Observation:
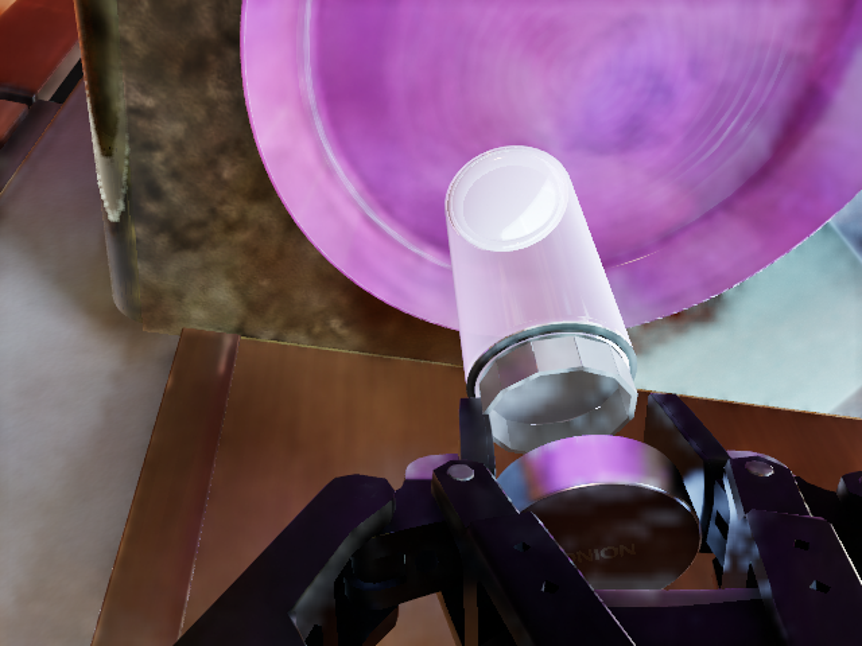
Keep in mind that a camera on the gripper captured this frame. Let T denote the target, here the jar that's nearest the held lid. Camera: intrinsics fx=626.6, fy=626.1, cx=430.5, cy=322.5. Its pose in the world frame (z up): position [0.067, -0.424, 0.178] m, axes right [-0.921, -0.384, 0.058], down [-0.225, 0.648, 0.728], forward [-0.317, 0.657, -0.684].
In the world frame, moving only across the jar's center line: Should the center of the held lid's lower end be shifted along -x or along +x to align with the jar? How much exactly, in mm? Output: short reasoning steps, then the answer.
Move right ≈ -0.6 mm, along [-0.78, -0.63, 0.00]
Move to the far side ≈ -4.4 mm, along [-0.63, 0.78, 0.00]
x: -0.6 × -0.78 + -4.4 × -0.63 = 3.2 mm
Answer: 3.2 mm +x
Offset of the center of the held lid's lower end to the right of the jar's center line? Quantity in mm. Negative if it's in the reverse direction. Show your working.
Leading end at [583, 504], jar at [560, 415]
Gap along the axis ≈ 21.1 mm
Pushed straight on, it lands at [564, 424]
Its miss has a component of 2.3 px right
Scale that way ≈ 4.15 px/mm
Offset = 2.3 / 4.15 = 0.6 mm
Answer: 0.6
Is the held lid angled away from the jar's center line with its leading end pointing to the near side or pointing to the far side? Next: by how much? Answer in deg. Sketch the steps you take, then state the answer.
If it were straight, the held lid would be seen about 65° from end-on
It's seen about 52° from end-on
Its back end leans 65 - 52 = 13° to the near side, so its leading end points to the far side
Answer: 13 degrees to the far side
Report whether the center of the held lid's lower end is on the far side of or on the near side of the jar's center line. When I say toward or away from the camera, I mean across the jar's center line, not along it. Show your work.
Leading end at [583, 504], jar at [560, 415]
Gap along the axis ≈ 21.1 mm
Pushed straight on, it lands at [564, 424]
Its miss has a component of 9.9 px to the far side
Scale that way ≈ 2.25 px/mm
Offset = 9.9 / 2.25 = 4.4 mm
Answer: Far side
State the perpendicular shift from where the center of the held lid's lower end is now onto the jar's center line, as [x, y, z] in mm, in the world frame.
[3.2, -3.1, 0.0]
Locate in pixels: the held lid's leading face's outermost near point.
[567, 437]
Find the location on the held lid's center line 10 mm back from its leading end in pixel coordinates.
[593, 542]
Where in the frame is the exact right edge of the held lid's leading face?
[683, 485]
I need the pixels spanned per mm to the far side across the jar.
2.3
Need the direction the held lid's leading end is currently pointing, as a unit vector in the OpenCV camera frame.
[0.00, -0.57, 0.82]
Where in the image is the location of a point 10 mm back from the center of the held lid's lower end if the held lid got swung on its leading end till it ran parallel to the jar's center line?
[594, 547]
